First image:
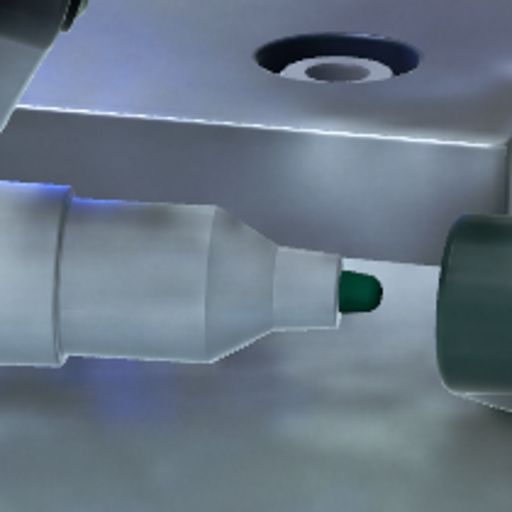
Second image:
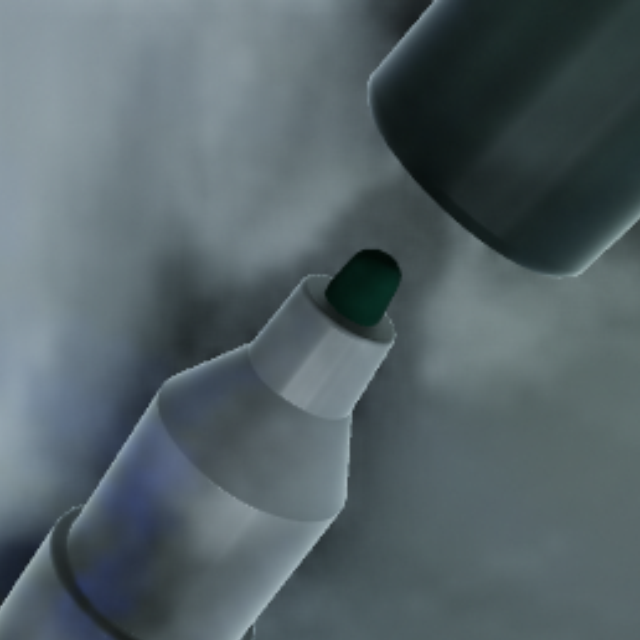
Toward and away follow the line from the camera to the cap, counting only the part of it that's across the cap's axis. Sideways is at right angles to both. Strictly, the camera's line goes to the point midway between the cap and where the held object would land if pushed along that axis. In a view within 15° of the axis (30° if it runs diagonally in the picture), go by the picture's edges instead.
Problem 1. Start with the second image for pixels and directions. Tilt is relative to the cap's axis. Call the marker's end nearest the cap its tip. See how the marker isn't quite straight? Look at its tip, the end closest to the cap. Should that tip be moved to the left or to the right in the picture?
Right
